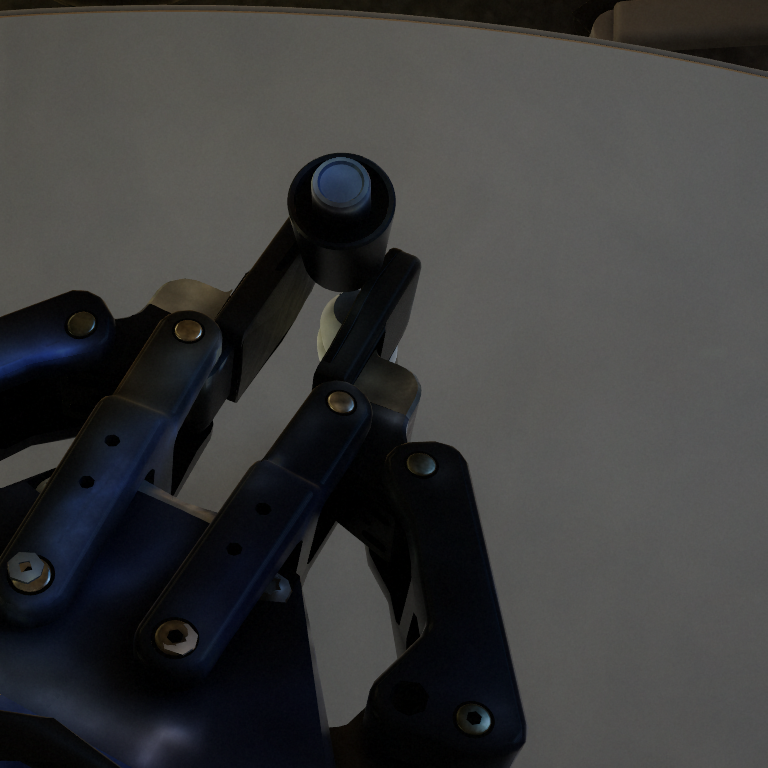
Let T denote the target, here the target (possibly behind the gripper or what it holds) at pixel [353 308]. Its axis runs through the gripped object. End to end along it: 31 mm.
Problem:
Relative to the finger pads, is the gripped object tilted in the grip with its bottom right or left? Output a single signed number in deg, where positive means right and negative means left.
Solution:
-1

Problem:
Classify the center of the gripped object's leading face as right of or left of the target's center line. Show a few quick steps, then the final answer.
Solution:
Bottom at [343, 256], target at [353, 308]
Gap along the axis ≈ 15.1 mm
Pushed straight on, it lands at [346, 282]
Its miss has a component of 5.2 px left
Scale that way ≈ 5.03 px/mm
Offset = 5.2 / 5.03 = 1.0 mm
Answer: Left

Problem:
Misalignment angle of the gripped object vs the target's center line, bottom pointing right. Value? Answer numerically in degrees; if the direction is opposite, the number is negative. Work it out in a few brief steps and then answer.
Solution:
Bottom at [343, 256]
30 mm back along its center line: [341, 183]
If it were straight, that would be at [337, 196]
The difference has a component of 5.1 px right
At about 5.87 px/mm, that's 5.1 / 5.87 = 0.9 mm
Its top leans asin(0.9 / 30) = 2° that way, so its bottom points left
Answer: -2

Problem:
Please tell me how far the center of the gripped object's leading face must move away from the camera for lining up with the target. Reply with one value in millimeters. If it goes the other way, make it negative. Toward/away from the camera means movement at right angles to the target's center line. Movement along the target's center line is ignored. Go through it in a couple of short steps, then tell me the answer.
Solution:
Bottom at [343, 256], target at [353, 308]
Gap along the axis ≈ 15.1 mm
Pushed straight on, it lands at [346, 282]
Its miss has a component of 26.9 px away from the camera
Scale that way ≈ 4.78 px/mm
Offset = 26.9 / 4.78 = 5.6 mm
Answer: -5.6

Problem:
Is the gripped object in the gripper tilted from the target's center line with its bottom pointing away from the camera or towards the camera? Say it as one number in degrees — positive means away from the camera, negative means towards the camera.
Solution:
-4

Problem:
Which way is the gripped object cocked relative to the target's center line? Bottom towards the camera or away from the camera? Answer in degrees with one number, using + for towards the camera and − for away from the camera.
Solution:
4

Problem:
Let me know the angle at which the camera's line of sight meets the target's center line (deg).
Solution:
18°

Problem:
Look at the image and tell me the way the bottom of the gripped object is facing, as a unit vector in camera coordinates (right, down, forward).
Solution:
[-0.01, 0.34, 0.94]

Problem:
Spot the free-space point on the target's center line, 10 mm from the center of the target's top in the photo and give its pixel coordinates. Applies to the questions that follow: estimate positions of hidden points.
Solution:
[352, 292]

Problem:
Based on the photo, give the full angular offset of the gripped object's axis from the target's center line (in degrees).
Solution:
5°
